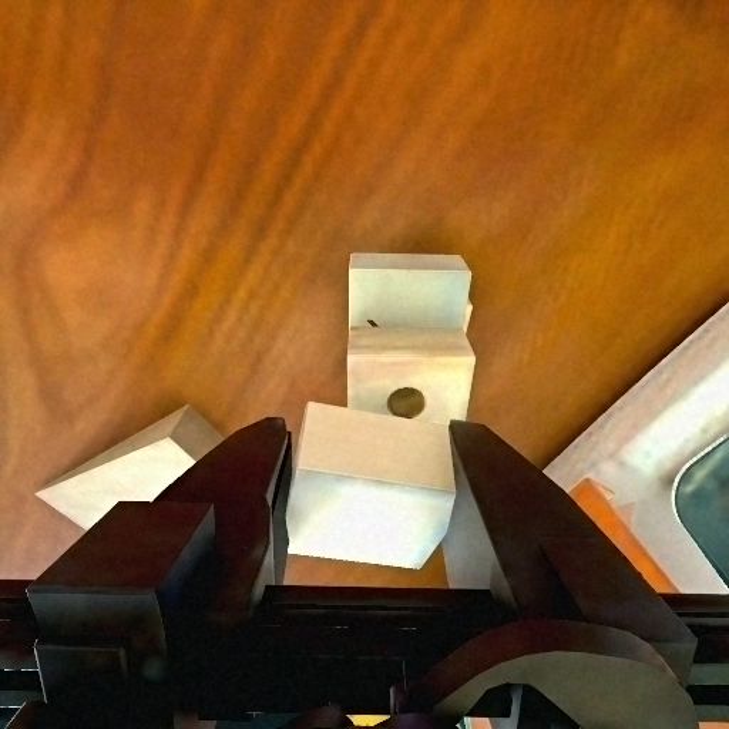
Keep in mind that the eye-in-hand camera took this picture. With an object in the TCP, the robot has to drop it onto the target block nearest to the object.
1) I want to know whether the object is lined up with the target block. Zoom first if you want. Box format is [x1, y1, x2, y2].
[190, 250, 550, 610]
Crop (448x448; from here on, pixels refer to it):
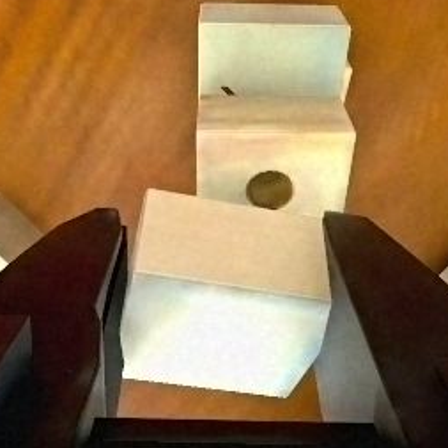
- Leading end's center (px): (222, 260)
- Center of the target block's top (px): (271, 194)
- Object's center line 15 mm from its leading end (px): (221, 342)
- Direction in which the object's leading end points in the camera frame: [0.01, -0.65, 0.76]
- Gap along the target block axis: 18.2 mm
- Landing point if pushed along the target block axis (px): (222, 196)

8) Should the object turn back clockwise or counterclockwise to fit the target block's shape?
counterclockwise

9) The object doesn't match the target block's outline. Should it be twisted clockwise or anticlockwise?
anticlockwise

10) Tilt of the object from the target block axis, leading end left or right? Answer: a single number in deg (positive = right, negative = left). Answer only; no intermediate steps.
1

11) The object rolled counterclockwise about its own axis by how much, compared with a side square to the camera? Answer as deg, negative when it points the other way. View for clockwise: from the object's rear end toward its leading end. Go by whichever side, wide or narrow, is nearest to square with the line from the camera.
-14

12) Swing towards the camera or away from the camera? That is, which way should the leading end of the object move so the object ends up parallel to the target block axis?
Away

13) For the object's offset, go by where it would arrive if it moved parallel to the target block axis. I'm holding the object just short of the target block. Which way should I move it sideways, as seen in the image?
Right.
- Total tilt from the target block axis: 10 deg
